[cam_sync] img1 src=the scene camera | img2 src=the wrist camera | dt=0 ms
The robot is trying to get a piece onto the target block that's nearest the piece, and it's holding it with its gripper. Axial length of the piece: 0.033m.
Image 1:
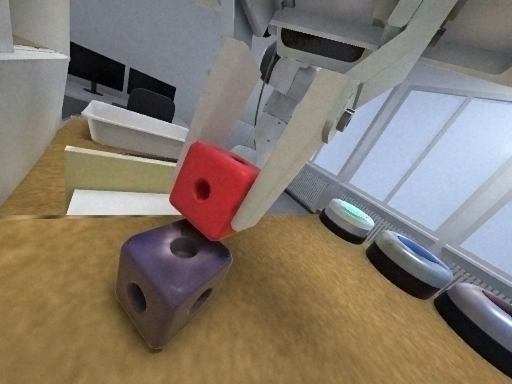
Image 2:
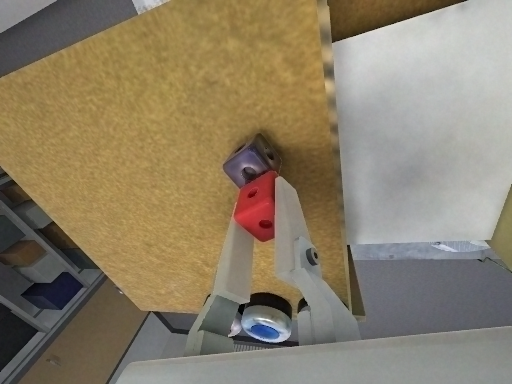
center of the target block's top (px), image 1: (185, 246)
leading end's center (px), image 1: (211, 217)
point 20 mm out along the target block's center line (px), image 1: (198, 208)
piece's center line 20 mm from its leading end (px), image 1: (227, 184)
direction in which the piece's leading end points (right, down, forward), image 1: [-0.47, 0.85, 0.24]
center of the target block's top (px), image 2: (248, 174)
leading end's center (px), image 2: (269, 191)
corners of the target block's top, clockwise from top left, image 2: (220, 168), (251, 146), (277, 179), (246, 197)
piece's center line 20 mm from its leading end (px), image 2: (267, 210)
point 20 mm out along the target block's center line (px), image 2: (242, 188)
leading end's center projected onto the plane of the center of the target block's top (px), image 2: (269, 188)
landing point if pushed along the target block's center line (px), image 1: (208, 223)

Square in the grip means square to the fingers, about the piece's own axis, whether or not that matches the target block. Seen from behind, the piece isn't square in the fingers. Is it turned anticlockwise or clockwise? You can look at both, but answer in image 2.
clockwise

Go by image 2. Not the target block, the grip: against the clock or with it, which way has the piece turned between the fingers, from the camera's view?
with

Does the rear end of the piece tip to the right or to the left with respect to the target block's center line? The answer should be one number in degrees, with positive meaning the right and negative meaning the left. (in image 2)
7

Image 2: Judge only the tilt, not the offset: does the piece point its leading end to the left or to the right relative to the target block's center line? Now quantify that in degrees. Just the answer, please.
7 degrees left

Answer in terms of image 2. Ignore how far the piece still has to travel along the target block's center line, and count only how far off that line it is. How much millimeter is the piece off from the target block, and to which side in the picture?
20 mm to the right

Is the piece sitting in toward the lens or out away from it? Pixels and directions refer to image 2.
out

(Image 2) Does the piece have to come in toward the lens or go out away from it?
in

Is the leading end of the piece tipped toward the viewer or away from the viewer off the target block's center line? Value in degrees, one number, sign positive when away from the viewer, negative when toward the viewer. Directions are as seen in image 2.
-5

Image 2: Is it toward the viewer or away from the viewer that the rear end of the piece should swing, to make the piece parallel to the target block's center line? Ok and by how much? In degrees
5 degrees toward

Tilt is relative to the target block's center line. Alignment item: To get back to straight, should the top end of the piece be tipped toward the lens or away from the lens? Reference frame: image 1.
The top end should be tipped 7° toward the lens.
